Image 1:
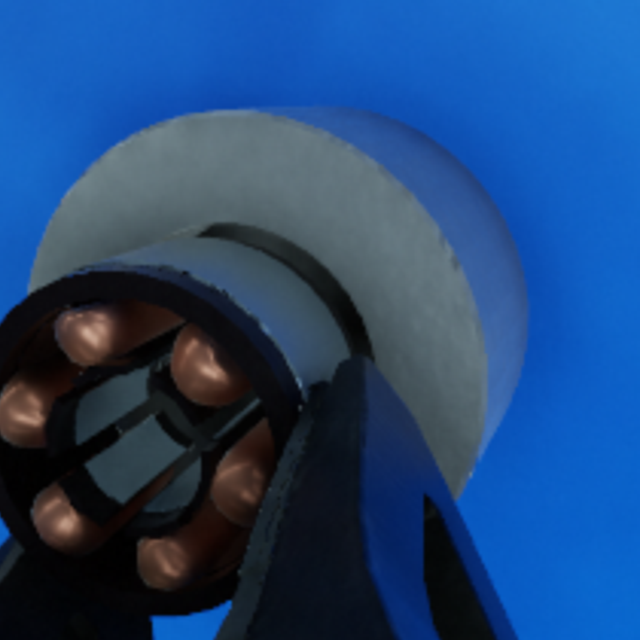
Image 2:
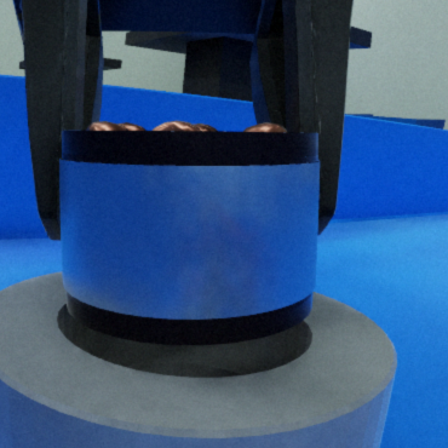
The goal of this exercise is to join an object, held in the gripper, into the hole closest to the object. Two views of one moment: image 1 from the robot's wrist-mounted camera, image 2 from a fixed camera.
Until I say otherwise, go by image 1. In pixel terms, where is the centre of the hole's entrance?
[229, 377]
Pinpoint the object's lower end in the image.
[216, 386]
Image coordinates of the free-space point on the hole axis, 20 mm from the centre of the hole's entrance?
[148, 429]
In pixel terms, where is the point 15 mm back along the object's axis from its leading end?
[164, 425]
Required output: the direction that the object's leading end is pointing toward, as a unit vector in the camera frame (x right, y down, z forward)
[0.35, -0.32, 0.88]
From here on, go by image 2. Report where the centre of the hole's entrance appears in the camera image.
[185, 321]
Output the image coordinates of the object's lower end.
[189, 300]
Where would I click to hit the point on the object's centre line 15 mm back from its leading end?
[189, 196]
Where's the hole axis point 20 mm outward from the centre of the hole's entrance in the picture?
[196, 183]
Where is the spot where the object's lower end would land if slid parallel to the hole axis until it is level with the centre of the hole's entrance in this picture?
[187, 321]
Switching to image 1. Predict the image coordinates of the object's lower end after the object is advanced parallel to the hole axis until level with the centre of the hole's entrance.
[227, 379]
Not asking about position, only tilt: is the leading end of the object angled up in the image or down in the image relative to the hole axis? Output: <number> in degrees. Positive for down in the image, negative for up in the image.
1
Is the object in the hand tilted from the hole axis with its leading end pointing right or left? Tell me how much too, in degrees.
4° left
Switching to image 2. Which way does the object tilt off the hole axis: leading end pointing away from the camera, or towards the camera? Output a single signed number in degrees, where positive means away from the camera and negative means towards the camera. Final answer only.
-1
